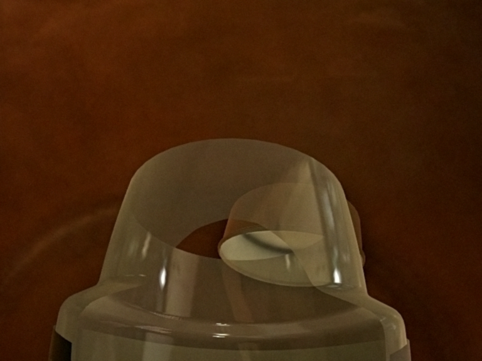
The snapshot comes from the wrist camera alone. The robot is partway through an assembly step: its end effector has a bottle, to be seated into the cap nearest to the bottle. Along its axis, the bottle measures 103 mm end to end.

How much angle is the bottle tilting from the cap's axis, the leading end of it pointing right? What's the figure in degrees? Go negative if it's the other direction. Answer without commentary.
-10.8
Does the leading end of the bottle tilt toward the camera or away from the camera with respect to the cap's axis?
Toward
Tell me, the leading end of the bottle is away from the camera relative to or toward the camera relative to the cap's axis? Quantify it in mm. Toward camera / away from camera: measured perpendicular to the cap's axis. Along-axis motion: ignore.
27.1 mm toward
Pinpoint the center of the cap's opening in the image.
[290, 265]
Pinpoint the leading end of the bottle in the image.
[235, 223]
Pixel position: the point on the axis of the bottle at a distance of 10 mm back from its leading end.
[233, 282]
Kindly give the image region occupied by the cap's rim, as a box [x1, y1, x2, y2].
[220, 229, 362, 285]
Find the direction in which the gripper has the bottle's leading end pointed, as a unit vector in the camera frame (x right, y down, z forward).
[0.02, -0.77, 0.64]
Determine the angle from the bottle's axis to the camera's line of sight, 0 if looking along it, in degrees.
60.9
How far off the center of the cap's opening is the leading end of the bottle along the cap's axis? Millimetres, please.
4.8 mm
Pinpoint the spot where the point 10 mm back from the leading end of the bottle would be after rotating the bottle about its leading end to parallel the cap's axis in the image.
[220, 280]
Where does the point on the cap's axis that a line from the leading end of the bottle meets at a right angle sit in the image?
[288, 281]
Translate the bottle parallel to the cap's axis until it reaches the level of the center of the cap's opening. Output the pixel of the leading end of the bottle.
[241, 200]
